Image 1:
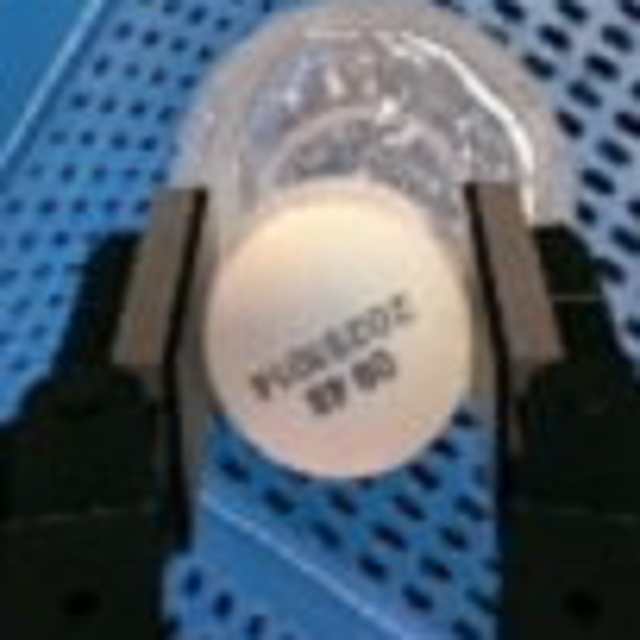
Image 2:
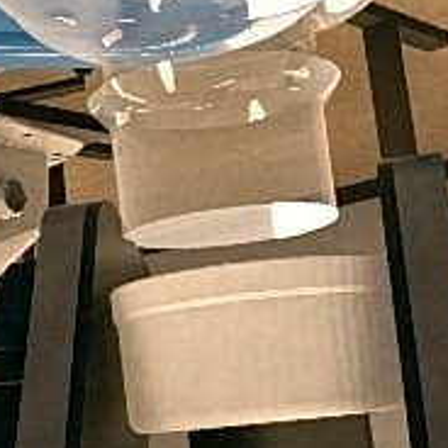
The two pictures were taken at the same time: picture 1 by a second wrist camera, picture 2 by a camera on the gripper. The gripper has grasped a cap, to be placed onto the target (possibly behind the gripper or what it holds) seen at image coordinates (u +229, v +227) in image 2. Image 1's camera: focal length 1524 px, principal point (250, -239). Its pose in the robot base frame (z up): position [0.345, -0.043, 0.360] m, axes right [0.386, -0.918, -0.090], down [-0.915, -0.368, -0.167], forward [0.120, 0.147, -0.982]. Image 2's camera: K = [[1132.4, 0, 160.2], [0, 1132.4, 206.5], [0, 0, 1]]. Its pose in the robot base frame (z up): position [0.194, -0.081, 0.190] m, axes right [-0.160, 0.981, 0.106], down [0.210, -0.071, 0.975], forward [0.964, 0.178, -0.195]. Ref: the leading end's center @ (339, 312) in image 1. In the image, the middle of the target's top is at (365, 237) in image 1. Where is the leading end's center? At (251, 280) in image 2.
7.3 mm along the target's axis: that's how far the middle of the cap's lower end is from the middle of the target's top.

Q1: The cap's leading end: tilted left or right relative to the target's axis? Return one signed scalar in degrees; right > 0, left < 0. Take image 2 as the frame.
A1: 0.5
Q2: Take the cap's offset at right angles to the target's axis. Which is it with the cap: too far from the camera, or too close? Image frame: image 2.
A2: Too close to the camera, 7.8 mm.
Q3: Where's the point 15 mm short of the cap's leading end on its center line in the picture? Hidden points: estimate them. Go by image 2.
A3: (267, 421)
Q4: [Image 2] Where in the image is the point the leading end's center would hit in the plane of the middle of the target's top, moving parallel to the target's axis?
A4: (243, 214)
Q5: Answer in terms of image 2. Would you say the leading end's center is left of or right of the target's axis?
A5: Right
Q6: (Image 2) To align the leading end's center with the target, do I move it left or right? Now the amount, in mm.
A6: Left, 1.7 mm
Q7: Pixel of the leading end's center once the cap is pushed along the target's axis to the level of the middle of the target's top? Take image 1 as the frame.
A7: (341, 300)
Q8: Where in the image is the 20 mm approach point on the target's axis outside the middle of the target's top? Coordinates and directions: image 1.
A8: (361, 262)
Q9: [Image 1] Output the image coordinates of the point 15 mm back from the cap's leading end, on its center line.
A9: (336, 338)
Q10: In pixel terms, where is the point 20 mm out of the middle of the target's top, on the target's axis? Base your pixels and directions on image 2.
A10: (250, 402)
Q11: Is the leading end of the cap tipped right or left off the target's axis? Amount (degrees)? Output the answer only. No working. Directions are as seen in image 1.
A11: Left, 0.5°
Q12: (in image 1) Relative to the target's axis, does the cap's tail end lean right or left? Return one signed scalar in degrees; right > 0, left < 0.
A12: 0.5
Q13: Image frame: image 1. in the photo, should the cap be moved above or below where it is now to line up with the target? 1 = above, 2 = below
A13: 1
